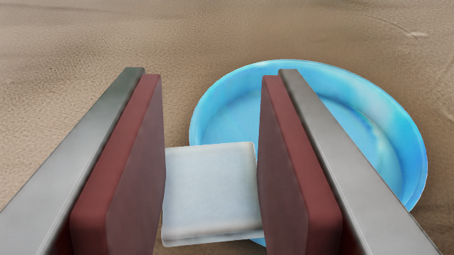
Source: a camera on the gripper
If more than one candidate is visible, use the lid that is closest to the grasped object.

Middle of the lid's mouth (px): (306, 132)
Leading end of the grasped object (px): (211, 193)
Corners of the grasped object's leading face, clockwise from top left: (164, 153), (252, 149), (267, 241), (162, 248)
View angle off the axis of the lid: 43°
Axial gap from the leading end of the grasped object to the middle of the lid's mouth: 19.4 mm
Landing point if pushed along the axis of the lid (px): (212, 238)
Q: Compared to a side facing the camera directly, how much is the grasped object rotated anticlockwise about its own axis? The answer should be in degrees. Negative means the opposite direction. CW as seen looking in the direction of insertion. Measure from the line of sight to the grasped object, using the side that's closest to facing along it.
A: 3
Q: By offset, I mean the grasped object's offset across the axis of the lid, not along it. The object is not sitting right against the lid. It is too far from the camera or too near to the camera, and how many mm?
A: Too near to the camera, by 38.3 mm.
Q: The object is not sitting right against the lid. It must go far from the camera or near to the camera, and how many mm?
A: Far from the camera, by 38.3 mm.
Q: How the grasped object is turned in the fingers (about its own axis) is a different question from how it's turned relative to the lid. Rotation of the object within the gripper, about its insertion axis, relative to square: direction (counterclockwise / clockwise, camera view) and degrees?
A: counterclockwise, 4°
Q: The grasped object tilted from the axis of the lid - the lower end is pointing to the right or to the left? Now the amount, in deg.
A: 0°
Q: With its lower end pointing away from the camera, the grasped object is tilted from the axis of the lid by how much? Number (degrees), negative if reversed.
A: 0
